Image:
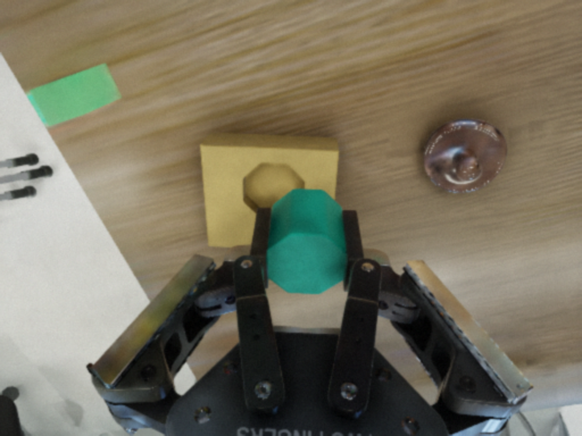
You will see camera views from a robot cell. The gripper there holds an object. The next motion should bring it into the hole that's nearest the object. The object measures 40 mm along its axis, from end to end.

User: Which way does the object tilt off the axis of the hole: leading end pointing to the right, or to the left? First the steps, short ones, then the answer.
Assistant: Leading end at (306, 217)
30 mm back along its center line: (306, 252)
If it were straight, that would be at (305, 246)
The difference has a component of 1.8 px to the right
At about 2.07 px/mm, that's 1.8 / 2.07 = 0.9 mm
Its rear end leans asin(0.9 / 30) = 2° that way, so its leading end points to the left
So: Left
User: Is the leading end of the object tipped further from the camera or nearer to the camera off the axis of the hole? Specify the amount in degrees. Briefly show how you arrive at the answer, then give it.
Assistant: Leading end at (306, 217)
30 mm back along its center line: (306, 252)
If it were straight, that would be at (305, 246)
The difference has a component of 5.9 px further from the camera
At about 1.77 px/mm, that's 5.9 / 1.77 = 3.3 mm
Its rear end leans asin(3.3 / 30) = 6° that way, so its leading end points nearer to the camera
So: Nearer, 6°
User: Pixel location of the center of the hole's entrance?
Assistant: (273, 191)
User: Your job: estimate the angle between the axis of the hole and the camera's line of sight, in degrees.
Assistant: 24°
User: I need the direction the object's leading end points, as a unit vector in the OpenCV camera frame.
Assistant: [0.04, -0.56, 0.83]
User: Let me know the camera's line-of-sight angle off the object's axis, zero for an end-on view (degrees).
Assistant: 34°
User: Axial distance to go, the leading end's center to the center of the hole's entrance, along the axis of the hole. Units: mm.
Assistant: 33.8 mm
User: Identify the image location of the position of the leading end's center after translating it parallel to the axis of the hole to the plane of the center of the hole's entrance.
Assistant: (307, 193)
